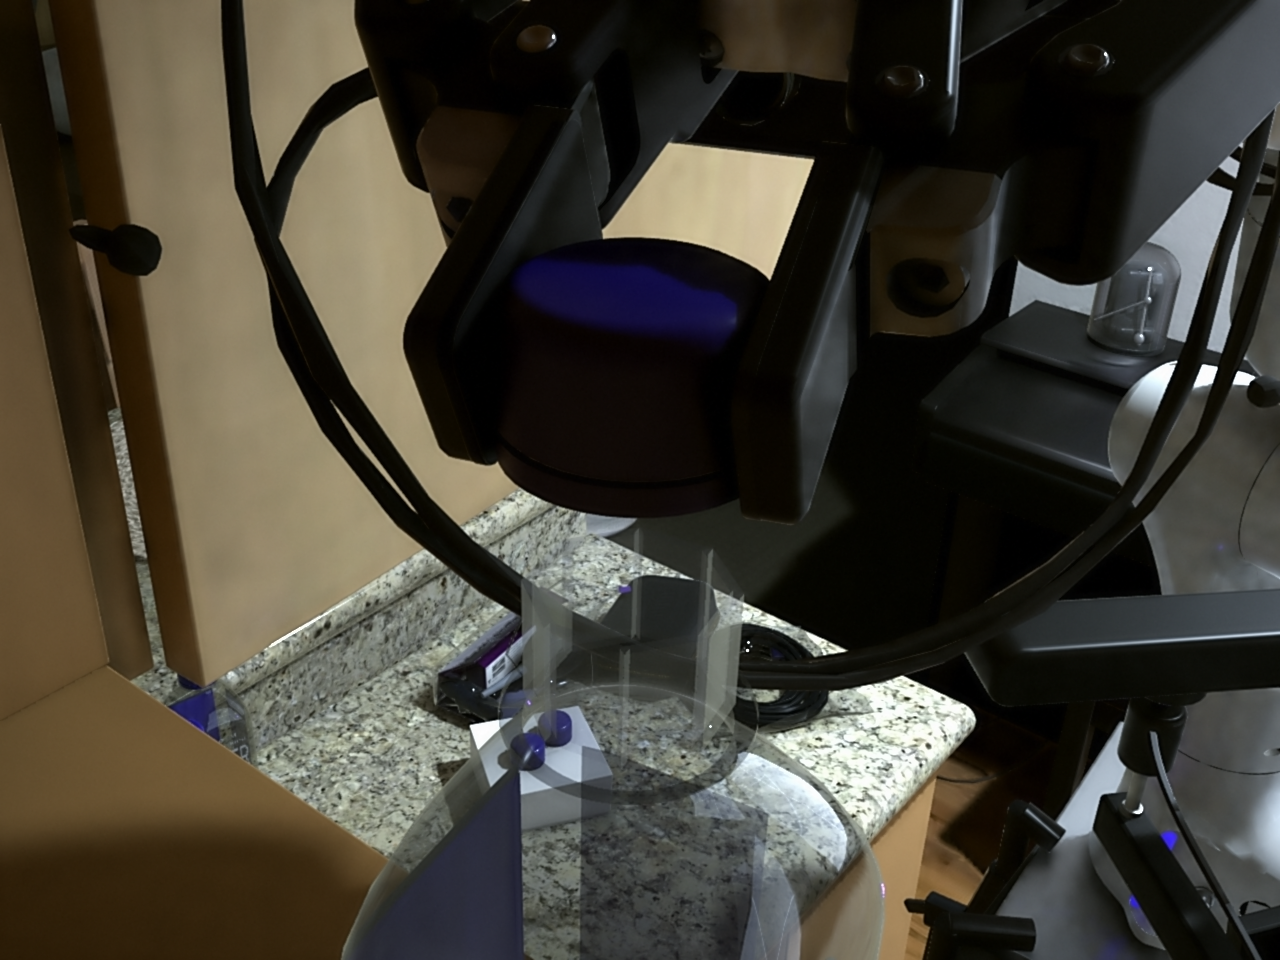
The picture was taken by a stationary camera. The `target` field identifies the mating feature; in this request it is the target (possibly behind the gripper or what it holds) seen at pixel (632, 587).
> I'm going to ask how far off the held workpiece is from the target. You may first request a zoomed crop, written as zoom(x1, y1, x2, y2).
zoom(330, 220, 960, 850)
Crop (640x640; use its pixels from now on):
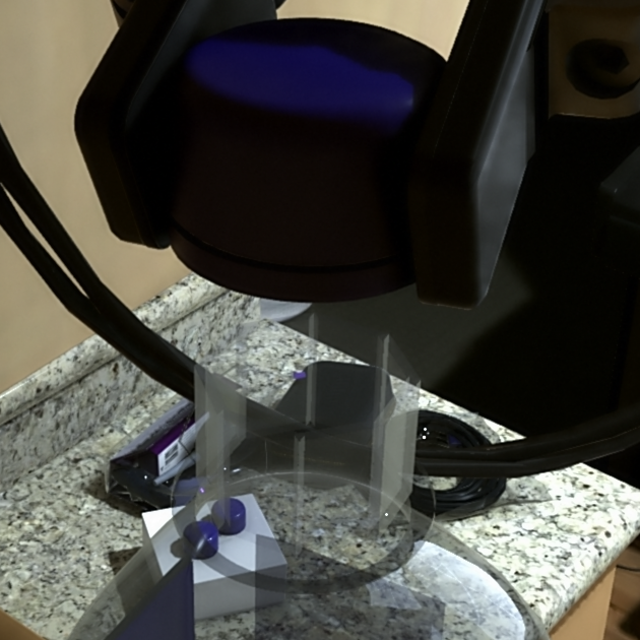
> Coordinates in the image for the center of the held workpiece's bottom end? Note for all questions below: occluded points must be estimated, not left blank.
[309, 230]
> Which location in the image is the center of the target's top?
[306, 372]
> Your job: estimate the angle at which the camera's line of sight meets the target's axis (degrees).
55°
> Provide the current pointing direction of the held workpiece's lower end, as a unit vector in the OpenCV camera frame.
[-0.02, 0.87, 0.49]
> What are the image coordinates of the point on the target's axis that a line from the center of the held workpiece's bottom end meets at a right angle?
[311, 240]
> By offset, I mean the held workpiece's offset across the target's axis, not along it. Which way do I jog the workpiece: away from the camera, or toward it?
toward
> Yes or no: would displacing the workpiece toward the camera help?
Yes
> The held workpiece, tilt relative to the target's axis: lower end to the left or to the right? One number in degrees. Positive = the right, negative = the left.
0
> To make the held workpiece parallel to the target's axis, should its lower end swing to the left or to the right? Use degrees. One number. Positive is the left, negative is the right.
0
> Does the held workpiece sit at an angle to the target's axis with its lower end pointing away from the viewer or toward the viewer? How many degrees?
toward, 1°
